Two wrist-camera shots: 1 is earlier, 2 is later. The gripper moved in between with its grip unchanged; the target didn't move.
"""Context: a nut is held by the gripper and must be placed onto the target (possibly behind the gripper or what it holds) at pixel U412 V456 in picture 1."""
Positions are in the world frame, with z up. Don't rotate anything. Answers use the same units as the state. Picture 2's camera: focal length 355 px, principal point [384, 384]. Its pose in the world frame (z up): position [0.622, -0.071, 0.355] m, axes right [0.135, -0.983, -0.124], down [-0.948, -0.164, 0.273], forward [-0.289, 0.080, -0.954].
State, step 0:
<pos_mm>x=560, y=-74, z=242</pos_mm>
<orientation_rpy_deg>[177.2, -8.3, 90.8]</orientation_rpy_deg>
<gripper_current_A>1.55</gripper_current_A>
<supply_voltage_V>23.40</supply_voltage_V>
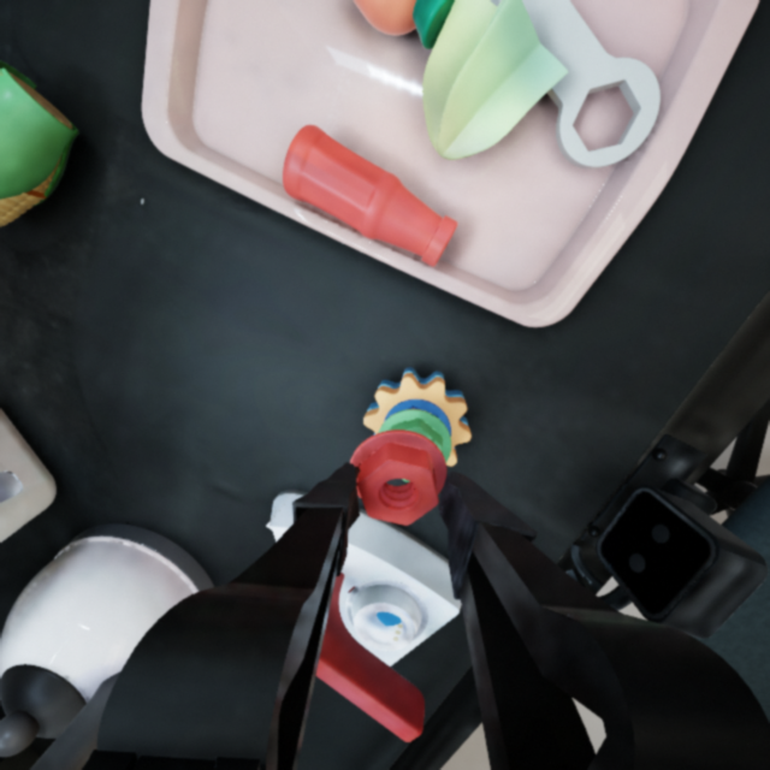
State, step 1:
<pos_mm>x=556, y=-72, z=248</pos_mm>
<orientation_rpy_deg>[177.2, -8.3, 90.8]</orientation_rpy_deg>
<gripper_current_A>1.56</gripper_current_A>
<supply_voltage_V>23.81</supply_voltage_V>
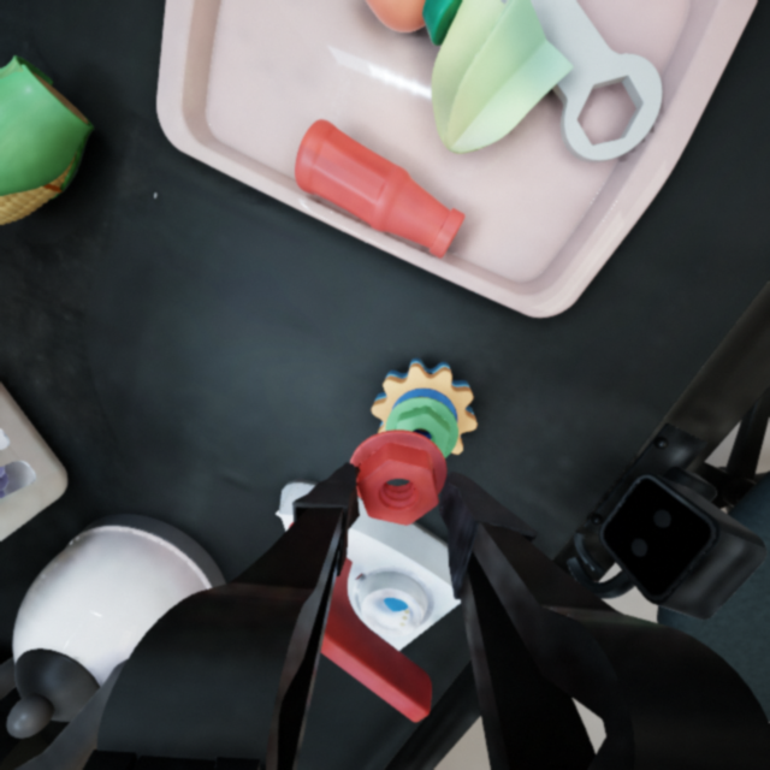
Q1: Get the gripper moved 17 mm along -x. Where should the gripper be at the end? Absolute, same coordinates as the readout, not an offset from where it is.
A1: x=539, y=-72, z=248
